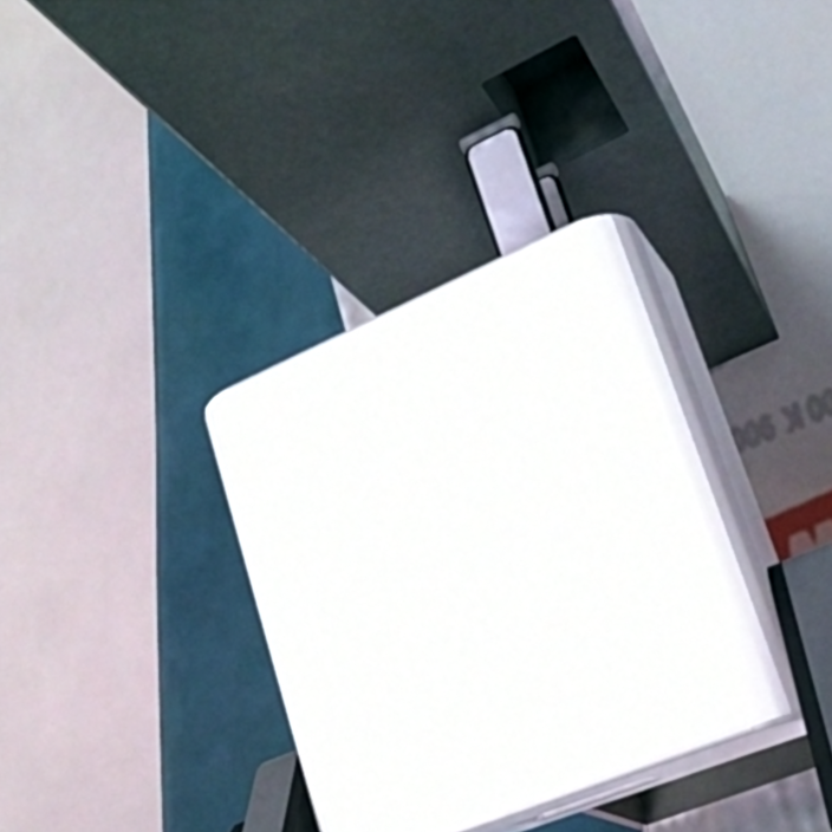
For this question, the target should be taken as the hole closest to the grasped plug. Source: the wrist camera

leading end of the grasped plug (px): (508, 152)
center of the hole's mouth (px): (558, 108)
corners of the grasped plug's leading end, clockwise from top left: (456, 138), (512, 109), (556, 164), (503, 190)
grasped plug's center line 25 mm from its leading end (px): (579, 356)
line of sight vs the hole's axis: 53°
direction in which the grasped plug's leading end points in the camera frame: [-0.30, -0.93, 0.23]
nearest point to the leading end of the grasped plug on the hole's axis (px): (562, 121)
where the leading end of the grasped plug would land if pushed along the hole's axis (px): (504, 139)

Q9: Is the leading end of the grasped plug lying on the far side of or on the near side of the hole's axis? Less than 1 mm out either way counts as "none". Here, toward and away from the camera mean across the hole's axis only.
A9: far side

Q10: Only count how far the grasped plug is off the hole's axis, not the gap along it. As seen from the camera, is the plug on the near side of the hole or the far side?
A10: far

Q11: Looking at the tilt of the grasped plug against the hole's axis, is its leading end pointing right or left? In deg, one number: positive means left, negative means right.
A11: 1

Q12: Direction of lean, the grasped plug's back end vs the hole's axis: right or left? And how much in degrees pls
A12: 1° right

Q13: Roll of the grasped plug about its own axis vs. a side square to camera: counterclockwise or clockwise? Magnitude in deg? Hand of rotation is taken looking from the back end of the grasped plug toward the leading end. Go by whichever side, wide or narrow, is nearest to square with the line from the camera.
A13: 11° counterclockwise

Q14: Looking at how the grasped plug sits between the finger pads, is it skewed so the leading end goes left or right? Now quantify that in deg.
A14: 1° right

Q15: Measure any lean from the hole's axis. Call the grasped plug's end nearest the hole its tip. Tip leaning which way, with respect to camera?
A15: Toward the camera.
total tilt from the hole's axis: 7°
